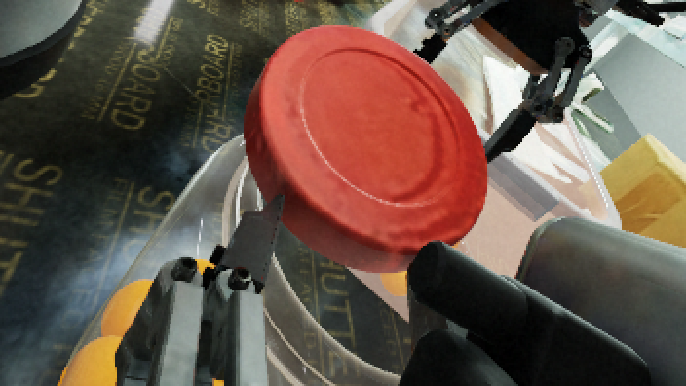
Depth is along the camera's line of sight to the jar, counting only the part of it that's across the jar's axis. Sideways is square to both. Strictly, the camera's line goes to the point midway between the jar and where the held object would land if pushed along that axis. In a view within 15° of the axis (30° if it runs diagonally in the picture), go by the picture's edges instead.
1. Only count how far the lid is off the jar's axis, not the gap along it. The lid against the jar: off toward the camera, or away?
away

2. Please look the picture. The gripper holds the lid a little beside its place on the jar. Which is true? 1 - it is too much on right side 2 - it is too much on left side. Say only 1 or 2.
2

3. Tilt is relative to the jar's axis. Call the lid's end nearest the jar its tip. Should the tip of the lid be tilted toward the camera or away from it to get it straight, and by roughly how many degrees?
Toward the camera, 16°

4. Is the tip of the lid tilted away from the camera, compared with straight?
Yes

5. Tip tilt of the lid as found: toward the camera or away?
As found, the tip is tilted 16° away from the camera.
